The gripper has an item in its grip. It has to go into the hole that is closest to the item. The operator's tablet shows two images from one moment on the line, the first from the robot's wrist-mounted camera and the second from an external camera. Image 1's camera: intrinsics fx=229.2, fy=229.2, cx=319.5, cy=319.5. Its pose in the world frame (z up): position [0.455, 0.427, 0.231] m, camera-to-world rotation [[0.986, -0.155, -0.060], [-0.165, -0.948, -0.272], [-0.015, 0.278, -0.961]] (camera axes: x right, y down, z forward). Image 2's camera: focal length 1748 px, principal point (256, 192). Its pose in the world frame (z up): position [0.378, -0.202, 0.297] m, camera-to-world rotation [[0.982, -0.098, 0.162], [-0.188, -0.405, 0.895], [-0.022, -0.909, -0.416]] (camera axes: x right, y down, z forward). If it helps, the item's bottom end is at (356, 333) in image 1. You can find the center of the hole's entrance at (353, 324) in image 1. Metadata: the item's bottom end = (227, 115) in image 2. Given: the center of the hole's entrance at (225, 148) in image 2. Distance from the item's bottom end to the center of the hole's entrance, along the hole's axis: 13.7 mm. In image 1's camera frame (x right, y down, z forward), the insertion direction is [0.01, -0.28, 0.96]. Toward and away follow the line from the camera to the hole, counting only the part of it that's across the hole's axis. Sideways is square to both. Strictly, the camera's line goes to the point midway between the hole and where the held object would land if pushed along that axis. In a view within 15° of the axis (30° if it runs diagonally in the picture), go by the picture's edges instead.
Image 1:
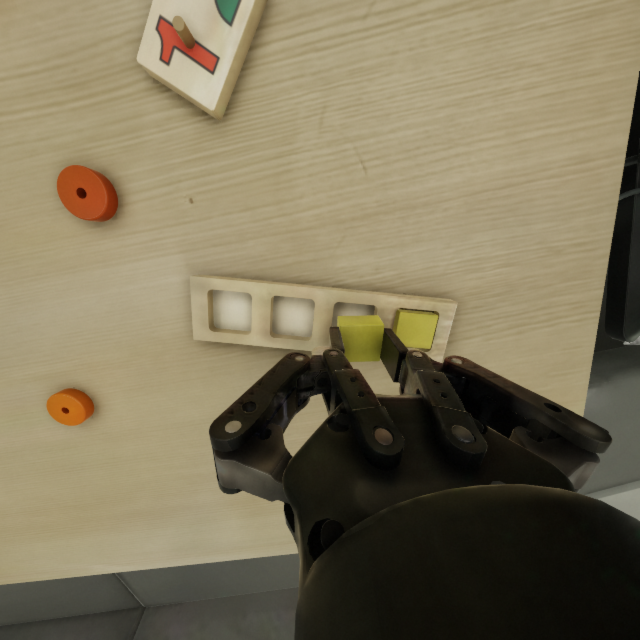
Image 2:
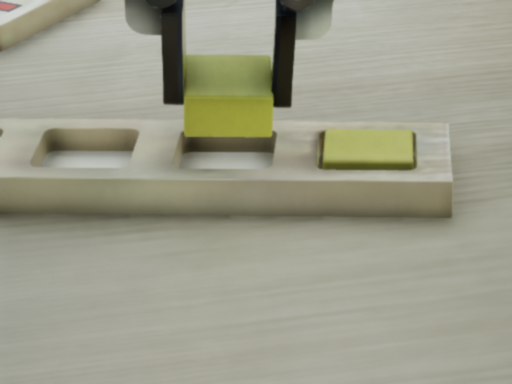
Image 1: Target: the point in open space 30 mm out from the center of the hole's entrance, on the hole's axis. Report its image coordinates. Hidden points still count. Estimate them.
(358, 337)

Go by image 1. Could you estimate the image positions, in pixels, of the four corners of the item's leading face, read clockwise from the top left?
(337, 315), (378, 314), (374, 349), (336, 350)

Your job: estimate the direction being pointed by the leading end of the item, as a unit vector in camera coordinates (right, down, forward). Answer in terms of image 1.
[-0.03, -0.42, 0.91]

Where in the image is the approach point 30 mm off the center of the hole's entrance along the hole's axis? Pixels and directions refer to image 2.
(222, 70)

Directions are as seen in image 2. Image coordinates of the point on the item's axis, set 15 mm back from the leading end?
(228, 78)

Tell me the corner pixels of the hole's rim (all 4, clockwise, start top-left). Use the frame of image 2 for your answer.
(181, 128), (277, 129), (271, 169), (170, 168)

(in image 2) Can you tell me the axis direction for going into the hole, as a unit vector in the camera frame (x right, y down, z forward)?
[0.02, 0.91, 0.42]

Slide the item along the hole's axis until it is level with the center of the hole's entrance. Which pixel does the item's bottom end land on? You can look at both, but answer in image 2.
(228, 151)

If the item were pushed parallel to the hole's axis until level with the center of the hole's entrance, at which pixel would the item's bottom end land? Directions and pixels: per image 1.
(354, 327)

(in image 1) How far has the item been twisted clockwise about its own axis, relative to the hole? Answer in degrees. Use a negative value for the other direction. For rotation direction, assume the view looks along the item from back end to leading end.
-6

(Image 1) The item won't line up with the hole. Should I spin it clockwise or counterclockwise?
Spin it 6° clockwise.

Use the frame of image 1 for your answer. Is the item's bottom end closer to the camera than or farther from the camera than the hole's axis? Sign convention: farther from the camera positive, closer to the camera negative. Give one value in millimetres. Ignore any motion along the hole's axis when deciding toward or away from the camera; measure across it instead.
3

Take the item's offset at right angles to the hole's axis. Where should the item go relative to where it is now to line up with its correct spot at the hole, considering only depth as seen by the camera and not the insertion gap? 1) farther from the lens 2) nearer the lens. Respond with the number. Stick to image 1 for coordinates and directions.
2

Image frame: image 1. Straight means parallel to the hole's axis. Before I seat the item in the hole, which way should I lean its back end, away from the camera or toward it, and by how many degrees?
Toward the camera, by 9 degrees.

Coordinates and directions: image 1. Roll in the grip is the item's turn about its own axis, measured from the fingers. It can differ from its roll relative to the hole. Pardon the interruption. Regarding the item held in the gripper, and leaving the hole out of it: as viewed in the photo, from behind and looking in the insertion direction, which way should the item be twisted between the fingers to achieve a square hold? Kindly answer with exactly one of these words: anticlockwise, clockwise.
clockwise
